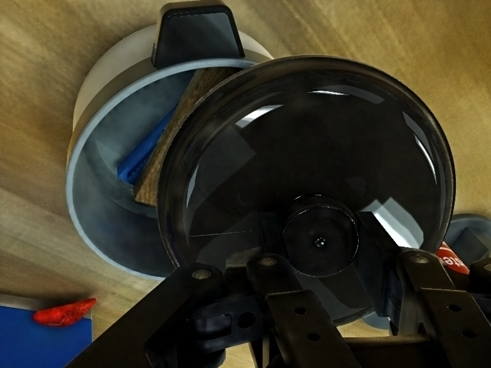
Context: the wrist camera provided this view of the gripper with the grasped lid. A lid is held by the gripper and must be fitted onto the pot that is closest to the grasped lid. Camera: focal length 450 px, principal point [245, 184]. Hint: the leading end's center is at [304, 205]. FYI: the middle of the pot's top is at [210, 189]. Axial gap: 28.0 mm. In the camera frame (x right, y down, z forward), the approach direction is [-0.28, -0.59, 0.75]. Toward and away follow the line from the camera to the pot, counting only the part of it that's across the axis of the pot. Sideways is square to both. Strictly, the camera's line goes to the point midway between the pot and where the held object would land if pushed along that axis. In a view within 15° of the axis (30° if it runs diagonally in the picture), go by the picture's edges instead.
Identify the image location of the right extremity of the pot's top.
[333, 131]
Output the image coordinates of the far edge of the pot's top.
[253, 265]
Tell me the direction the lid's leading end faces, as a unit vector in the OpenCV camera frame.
[-0.03, -0.37, 0.93]
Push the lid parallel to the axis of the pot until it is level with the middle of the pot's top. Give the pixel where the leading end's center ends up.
[282, 168]
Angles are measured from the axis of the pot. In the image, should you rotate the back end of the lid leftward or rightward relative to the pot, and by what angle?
Rightward, 7°
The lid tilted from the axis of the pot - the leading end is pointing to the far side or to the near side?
far side
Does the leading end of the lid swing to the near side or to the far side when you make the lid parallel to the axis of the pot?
near side
